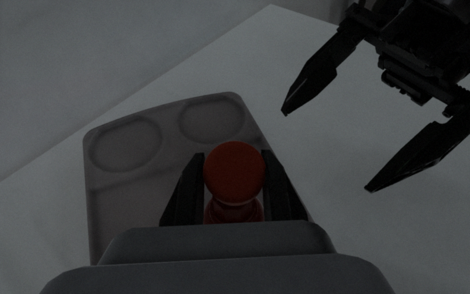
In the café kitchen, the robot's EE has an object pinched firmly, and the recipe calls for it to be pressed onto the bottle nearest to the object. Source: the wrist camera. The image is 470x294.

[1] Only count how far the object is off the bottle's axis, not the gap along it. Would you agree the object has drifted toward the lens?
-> Yes

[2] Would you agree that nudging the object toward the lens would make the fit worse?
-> Yes

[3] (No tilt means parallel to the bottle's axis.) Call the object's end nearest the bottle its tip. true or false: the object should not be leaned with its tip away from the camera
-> true

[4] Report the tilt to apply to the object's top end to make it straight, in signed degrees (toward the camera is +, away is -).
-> -24°

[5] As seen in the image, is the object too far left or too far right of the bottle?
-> Too far right
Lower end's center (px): [235, 177]
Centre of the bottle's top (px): [232, 191]
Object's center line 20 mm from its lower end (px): [234, 170]
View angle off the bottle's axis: 31°
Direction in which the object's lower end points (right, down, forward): [0.02, 0.26, 0.96]
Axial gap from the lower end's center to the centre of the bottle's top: 19.7 mm
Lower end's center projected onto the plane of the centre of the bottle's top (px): [236, 195]
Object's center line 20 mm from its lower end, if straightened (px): [233, 154]
